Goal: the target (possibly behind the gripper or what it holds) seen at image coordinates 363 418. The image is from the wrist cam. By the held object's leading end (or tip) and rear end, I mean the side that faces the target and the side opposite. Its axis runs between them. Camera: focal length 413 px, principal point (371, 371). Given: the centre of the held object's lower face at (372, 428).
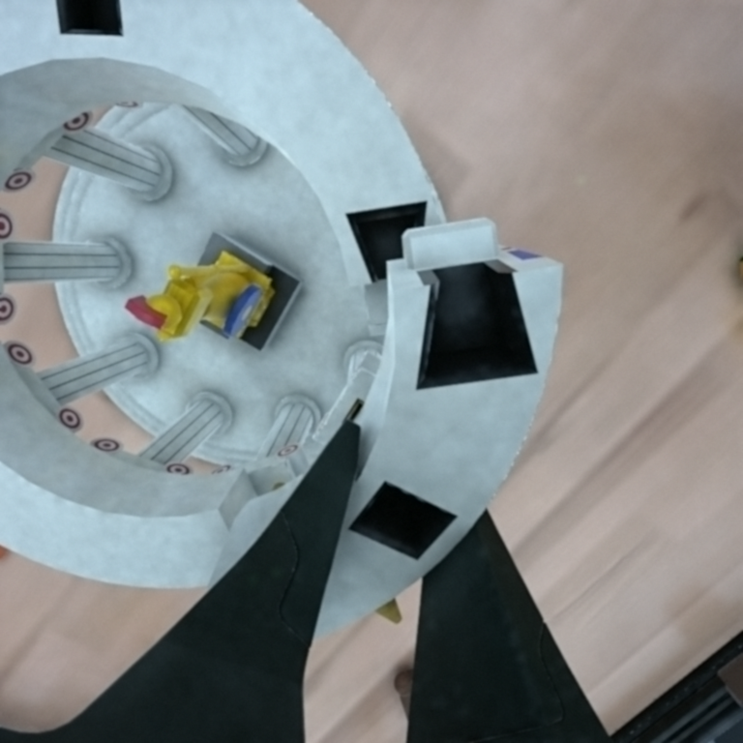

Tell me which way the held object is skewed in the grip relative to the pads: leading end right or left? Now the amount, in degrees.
1 degree right

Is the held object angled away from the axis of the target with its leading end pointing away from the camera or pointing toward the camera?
toward

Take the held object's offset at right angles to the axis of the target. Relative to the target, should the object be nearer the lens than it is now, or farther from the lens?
Farther

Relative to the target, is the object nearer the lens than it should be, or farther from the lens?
Nearer

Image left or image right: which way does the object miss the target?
Image right

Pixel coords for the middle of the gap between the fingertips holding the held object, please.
(397, 464)

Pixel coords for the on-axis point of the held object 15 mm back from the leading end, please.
(373, 462)

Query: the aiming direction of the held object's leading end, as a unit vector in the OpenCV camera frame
[0.00, -0.42, 0.91]

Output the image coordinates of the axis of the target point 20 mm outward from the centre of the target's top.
(361, 440)

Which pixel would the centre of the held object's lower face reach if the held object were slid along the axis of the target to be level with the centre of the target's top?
(373, 384)
